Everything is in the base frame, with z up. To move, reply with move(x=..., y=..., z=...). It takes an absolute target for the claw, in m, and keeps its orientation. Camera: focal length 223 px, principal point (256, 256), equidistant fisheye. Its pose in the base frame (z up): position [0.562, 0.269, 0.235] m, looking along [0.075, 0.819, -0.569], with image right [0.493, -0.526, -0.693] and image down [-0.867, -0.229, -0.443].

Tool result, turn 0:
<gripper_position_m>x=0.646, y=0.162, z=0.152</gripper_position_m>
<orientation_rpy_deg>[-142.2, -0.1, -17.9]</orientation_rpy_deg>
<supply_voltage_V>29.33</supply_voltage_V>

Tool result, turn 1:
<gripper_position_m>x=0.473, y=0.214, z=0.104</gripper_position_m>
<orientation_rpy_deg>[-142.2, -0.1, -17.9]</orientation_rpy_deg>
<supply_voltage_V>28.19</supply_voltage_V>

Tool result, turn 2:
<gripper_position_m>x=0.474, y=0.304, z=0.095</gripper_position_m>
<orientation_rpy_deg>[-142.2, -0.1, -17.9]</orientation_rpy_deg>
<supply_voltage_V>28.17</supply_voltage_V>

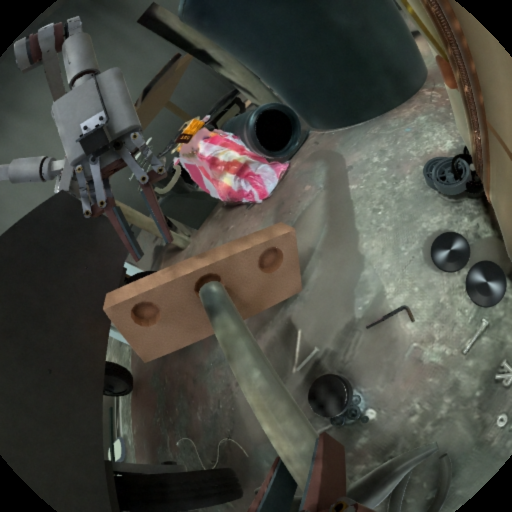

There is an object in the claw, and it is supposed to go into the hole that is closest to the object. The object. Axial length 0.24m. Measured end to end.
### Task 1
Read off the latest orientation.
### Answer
[-142.2, -0.1, -17.9]
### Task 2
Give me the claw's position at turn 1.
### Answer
x=0.473, y=0.214, z=0.104
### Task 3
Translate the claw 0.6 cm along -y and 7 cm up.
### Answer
move(x=0.474, y=0.298, z=0.165)
